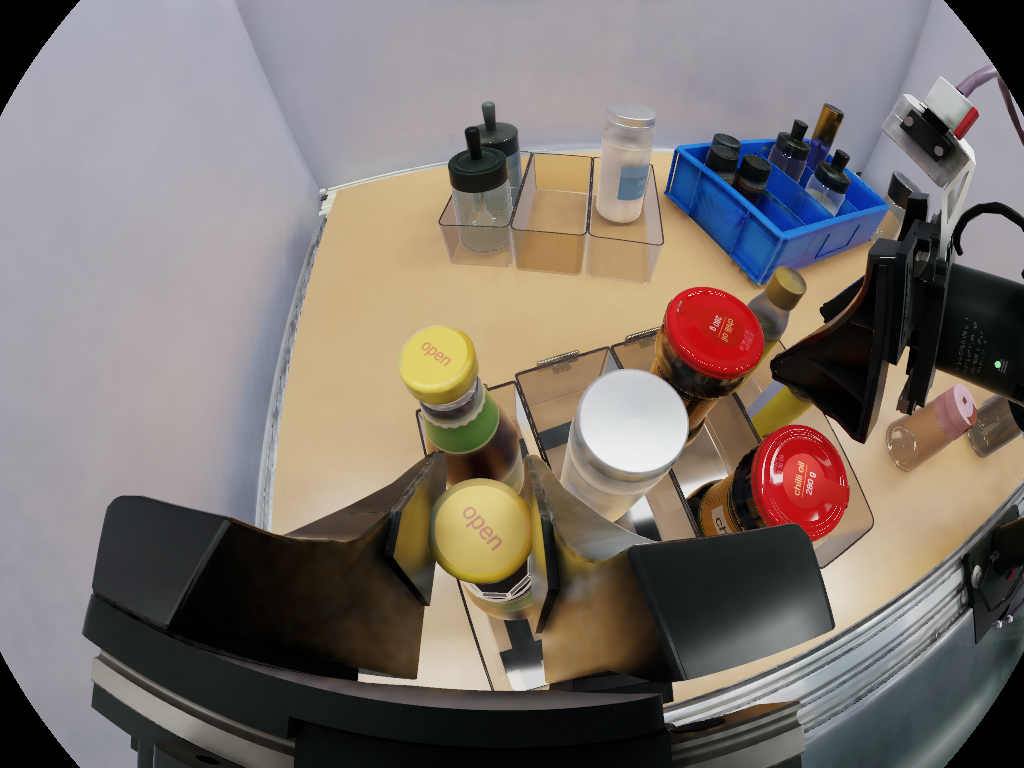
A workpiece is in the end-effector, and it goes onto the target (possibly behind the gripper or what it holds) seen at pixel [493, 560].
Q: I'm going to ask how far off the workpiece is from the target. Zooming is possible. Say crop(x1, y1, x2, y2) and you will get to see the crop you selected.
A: crop(370, 440, 590, 660)
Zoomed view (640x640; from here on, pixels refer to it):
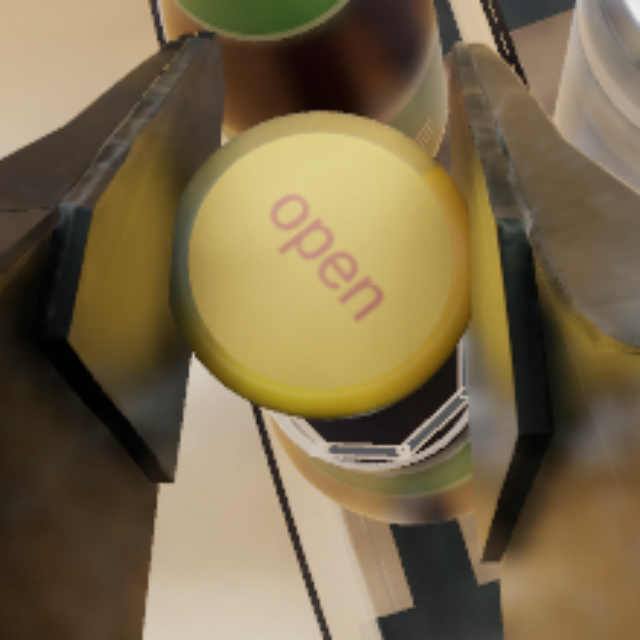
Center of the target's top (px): [359, 349]
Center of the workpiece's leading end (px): [325, 276]
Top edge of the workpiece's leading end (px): [328, 137]
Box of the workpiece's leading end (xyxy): [180, 137, 472, 420]
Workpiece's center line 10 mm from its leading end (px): [321, 263]
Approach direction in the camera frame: [0.06, 0.48, 0.87]
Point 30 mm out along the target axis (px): [322, 328]
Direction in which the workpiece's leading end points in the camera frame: [-0.03, 0.49, 0.87]
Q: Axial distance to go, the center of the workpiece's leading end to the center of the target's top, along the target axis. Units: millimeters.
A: Hard to tell when looking along the axis: probably 0 to 9 mm. A look from the side would settle it.
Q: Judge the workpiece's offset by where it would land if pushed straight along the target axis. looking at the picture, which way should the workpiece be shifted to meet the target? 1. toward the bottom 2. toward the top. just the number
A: 1
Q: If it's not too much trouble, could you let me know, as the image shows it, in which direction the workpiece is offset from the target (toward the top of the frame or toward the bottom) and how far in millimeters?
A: Toward the top of the frame, 8.2 mm
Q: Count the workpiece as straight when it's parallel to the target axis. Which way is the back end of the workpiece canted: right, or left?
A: It's canted right.
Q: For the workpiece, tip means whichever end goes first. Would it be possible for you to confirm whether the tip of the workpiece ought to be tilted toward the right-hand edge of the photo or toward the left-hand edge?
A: It ought to be tilted toward the right-hand edge.
